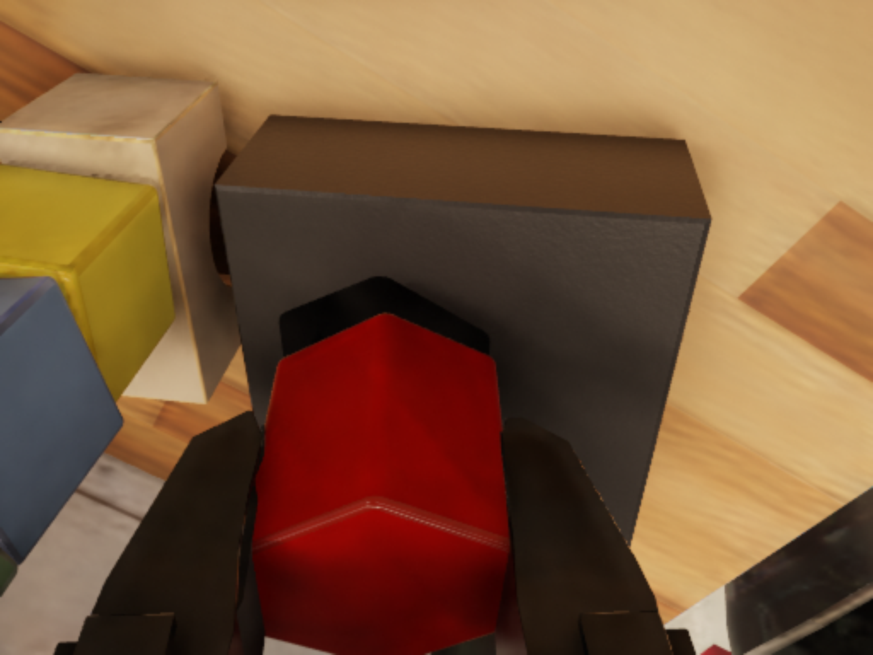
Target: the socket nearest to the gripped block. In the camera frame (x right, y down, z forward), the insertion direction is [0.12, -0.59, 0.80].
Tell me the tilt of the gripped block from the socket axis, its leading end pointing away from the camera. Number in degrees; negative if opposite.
-1
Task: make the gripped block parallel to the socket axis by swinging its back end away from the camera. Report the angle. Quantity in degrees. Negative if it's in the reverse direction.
-1
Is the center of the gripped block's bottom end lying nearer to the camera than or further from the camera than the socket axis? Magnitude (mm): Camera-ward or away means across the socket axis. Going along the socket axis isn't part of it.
Nearer, 1 mm
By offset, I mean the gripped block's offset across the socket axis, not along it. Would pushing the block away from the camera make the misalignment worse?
No
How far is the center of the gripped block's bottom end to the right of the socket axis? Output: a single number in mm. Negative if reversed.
2
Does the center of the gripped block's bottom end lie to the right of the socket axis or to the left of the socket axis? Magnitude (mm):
Right, 2 mm
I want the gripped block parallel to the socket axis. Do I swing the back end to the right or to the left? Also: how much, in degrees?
Left, 10°
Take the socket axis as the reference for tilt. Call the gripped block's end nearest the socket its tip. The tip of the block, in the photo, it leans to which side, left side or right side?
left
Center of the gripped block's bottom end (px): (388, 401)
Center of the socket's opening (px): (384, 371)
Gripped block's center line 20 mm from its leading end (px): (388, 488)
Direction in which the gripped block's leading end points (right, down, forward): [-0.05, -0.64, 0.77]
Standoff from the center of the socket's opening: 9 mm
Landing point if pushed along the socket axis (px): (396, 370)
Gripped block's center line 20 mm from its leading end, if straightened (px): (367, 483)
